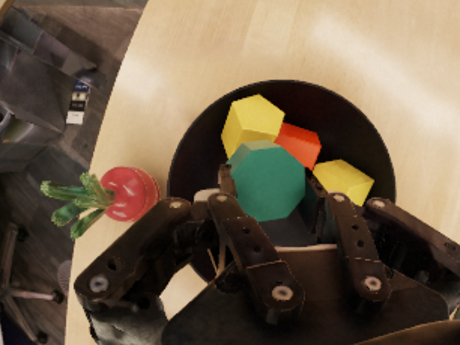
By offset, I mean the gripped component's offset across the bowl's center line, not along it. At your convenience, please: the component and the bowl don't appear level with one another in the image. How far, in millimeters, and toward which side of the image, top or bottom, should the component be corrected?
Toward the bottom, 18.7 mm

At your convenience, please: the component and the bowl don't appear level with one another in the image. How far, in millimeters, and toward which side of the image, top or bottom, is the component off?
Toward the top, 18.7 mm

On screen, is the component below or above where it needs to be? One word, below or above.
above

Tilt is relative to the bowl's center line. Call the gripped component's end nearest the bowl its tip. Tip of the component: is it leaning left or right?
Left.

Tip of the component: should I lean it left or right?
Right.

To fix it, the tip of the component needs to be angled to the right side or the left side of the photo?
It needs to be angled to the right side.

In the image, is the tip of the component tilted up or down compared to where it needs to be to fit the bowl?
up

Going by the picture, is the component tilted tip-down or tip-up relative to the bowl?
tip-up

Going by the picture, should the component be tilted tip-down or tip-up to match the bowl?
tip-down

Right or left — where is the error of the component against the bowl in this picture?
Left
